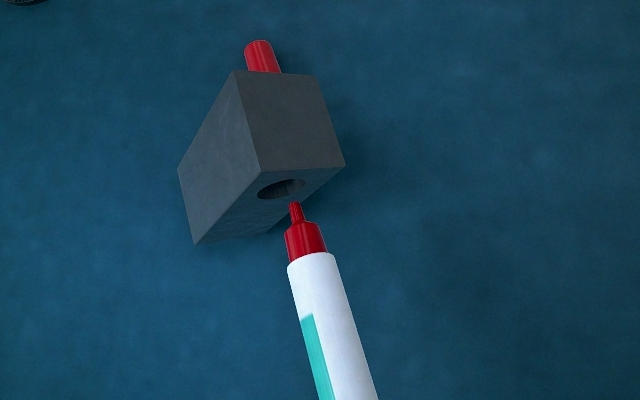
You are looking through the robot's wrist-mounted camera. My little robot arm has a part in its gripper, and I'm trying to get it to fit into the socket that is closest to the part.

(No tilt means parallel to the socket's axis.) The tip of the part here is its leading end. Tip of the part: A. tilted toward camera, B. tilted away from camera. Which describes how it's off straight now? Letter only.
B
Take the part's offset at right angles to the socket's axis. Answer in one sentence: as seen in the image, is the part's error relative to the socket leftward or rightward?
Its error is rightward.
